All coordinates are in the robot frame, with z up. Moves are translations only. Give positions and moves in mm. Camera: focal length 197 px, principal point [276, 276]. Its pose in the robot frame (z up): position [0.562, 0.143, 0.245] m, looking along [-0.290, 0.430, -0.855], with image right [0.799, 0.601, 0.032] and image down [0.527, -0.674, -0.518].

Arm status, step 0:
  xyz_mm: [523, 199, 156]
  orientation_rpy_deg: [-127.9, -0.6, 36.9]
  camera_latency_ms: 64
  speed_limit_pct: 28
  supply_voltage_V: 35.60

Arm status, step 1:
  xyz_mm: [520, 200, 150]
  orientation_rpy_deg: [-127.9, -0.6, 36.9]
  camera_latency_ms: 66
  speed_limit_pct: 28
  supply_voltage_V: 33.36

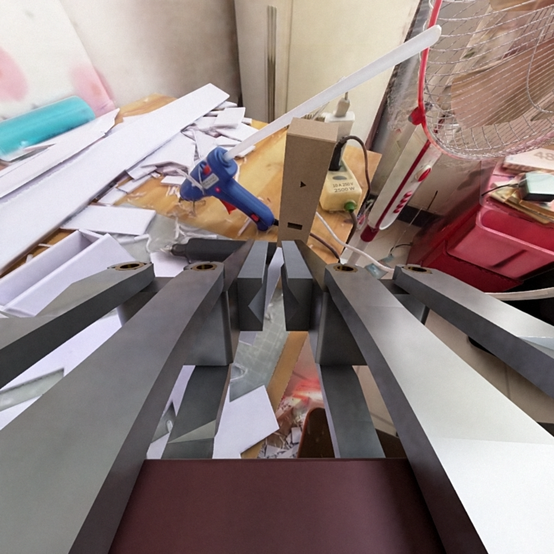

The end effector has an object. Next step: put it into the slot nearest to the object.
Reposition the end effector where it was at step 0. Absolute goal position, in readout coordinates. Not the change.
[523, 199, 156]

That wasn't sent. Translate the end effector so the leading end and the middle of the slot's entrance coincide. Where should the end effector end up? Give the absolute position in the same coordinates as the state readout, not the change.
[515, 220, 153]
